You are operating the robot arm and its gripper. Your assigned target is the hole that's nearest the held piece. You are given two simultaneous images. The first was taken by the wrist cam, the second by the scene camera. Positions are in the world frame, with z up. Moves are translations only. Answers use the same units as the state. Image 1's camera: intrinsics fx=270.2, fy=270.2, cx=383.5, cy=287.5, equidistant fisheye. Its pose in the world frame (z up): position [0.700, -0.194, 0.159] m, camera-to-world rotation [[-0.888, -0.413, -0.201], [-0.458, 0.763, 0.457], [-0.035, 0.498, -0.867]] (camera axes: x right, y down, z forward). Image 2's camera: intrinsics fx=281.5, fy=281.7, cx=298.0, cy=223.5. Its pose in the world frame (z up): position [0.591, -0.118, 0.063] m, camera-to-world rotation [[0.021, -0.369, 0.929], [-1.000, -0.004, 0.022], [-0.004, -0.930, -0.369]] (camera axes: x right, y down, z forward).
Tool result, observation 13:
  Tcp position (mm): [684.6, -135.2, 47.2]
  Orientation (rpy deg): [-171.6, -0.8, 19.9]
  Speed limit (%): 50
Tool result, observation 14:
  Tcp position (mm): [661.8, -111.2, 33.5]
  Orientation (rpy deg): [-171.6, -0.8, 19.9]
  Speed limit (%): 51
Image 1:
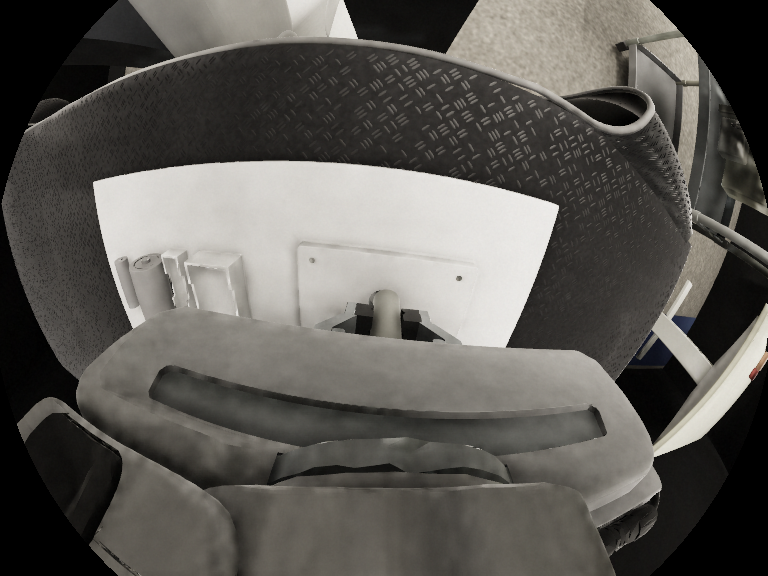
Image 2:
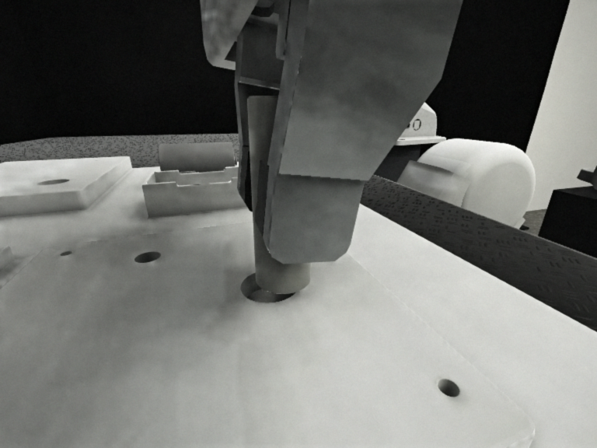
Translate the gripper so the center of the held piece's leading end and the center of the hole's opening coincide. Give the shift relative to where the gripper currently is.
[0.9, 4.2, -2.7]
